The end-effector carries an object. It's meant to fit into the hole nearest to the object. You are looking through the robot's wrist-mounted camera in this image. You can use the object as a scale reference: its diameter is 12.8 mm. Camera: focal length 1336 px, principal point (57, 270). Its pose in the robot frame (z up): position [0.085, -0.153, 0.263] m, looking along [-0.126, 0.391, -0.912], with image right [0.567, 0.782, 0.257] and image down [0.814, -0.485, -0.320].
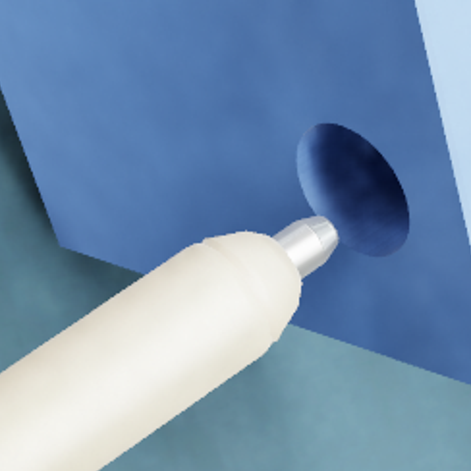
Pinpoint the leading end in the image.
(329, 228)
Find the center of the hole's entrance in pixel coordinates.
(350, 191)
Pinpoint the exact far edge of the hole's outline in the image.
(316, 215)
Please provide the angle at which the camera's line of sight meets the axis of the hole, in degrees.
54.8
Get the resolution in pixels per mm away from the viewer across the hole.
5.8
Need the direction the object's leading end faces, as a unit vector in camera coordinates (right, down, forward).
[0.82, -0.54, 0.19]
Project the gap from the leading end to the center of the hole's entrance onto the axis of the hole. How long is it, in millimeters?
4.7 mm
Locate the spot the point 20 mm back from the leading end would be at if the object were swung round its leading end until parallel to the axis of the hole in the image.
(180, 329)
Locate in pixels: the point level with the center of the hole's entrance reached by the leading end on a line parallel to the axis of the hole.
(362, 206)
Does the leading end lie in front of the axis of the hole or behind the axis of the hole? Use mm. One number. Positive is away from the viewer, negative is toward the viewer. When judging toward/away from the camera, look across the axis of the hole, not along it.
-0.2
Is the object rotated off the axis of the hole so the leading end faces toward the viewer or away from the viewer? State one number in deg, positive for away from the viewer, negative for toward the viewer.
-12.3
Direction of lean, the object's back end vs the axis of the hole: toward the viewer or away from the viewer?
away
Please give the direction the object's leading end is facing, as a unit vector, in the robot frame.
[0.00, 0.98, 0.21]
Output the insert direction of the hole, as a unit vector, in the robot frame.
[0.00, 1.00, 0.00]
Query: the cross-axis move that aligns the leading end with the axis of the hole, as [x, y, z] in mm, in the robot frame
[-1.9, 0.0, -0.1]
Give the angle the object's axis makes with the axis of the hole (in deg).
12.3
